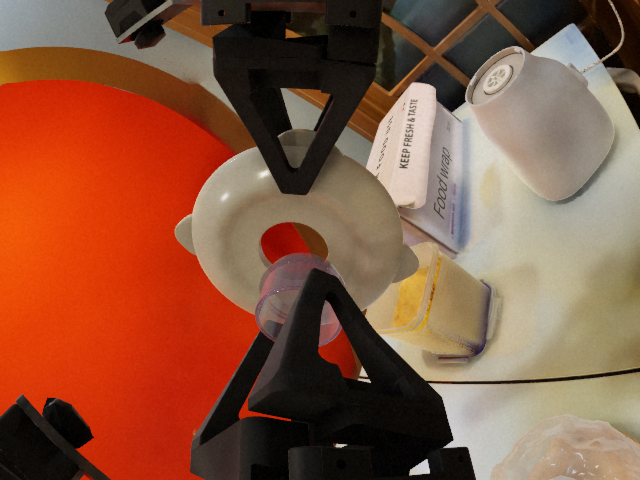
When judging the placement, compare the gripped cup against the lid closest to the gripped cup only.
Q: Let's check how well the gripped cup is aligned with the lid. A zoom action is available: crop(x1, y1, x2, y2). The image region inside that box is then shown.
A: crop(150, 60, 490, 400)
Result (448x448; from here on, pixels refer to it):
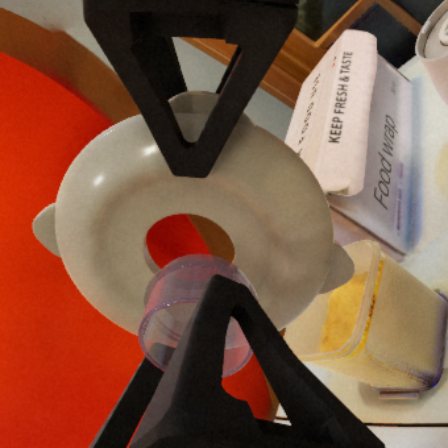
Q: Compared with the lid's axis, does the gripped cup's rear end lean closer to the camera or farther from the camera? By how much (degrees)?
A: 1 degree closer
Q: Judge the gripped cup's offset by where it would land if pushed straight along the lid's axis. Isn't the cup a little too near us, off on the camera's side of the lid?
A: Yes
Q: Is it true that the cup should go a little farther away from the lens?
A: Yes
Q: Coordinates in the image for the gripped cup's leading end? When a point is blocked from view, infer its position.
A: (202, 293)
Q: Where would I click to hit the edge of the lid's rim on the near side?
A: (203, 174)
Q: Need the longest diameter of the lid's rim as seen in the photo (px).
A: 193
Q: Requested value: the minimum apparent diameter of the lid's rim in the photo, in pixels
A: 156
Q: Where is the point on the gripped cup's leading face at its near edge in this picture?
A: (211, 254)
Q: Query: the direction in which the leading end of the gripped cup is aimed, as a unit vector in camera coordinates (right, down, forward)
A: [0.06, -0.53, 0.85]
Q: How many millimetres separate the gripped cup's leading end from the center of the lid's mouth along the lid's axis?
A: 24.5 mm
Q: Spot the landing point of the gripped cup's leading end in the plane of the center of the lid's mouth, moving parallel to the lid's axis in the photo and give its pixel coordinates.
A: (208, 259)
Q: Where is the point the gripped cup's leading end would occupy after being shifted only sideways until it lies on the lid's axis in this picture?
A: (178, 296)
